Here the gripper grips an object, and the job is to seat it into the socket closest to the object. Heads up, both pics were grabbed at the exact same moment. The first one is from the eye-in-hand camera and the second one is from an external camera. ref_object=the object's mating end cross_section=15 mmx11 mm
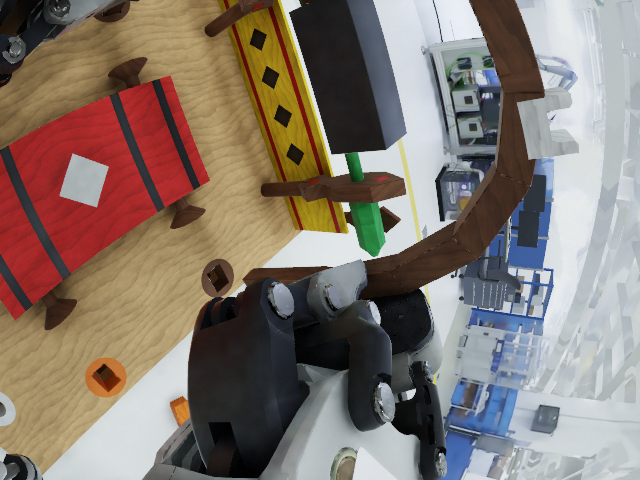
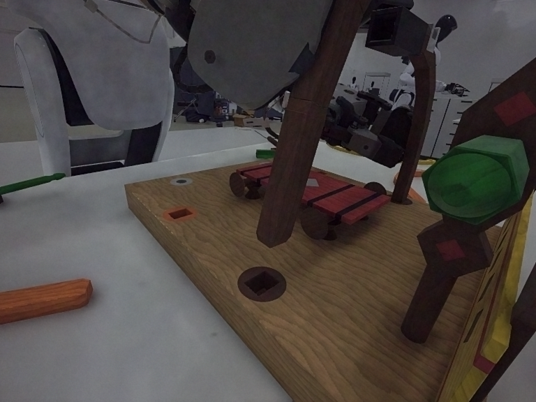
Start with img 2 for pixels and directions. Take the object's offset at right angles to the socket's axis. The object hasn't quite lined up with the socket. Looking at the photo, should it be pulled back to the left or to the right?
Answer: It should be pulled back to the left.

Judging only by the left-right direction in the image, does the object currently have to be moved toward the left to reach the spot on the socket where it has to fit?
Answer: Yes

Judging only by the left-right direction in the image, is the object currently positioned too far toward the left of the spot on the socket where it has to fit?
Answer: No

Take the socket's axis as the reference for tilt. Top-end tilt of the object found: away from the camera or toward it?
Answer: The top end is tilted 3.9° away from the camera.

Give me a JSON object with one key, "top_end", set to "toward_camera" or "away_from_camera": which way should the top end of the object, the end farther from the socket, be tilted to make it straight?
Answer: {"top_end": "toward_camera"}

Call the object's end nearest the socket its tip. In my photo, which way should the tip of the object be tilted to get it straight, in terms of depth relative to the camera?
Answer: Away from the camera

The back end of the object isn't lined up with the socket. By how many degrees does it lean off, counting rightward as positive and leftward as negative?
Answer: +8.9°

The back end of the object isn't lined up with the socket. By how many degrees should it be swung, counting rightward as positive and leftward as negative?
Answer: -8.9°

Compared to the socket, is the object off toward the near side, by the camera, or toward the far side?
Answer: Toward the near side, 3.9 mm.
